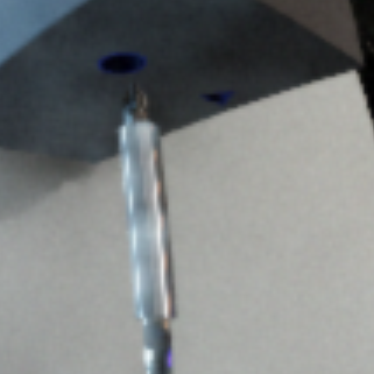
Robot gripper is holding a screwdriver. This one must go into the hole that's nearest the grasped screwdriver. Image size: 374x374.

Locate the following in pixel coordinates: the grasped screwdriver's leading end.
(133, 84)
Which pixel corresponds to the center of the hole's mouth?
(122, 63)
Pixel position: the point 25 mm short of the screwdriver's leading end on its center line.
(143, 176)
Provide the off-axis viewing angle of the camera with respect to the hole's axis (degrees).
62
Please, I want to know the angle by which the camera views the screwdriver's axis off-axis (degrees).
64
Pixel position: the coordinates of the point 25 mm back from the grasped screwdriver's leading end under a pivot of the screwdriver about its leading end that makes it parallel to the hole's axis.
(143, 176)
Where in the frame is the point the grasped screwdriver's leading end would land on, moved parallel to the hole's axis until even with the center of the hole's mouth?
(129, 59)
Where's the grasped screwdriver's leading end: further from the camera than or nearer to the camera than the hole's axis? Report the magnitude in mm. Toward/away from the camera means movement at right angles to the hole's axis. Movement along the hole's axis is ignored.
2 mm nearer
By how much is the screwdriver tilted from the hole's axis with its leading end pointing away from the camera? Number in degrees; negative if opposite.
0
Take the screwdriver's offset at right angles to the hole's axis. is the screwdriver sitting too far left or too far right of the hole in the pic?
too far right
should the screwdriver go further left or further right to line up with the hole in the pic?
further left
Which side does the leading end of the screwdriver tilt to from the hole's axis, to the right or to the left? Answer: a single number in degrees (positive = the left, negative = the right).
0
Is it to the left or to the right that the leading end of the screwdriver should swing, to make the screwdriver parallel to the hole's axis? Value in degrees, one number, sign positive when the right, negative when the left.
0
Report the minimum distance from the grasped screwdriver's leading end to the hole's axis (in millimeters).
3
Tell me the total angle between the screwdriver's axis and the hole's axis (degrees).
0
